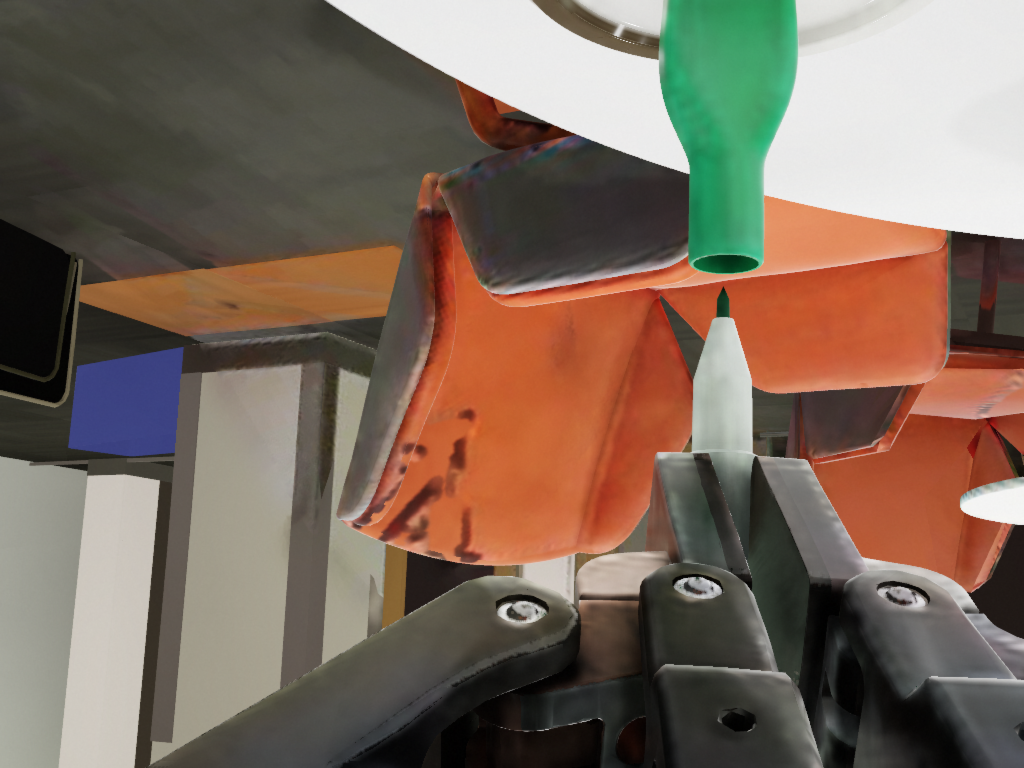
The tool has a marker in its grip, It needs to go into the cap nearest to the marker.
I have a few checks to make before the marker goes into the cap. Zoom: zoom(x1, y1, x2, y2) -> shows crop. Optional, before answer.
zoom(590, 200, 850, 460)
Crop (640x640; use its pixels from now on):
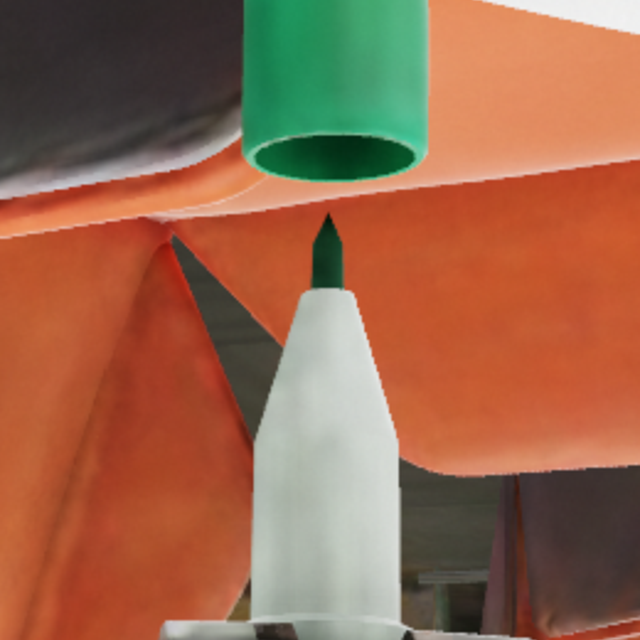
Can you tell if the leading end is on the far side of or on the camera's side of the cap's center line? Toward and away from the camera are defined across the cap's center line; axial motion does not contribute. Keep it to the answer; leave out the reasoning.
Far side
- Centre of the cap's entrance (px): (334, 158)
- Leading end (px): (328, 211)
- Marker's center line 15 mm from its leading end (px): (326, 461)
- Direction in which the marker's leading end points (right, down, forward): [0.04, -0.98, 0.18]
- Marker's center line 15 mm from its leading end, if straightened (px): (325, 460)
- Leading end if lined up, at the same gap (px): (334, 202)
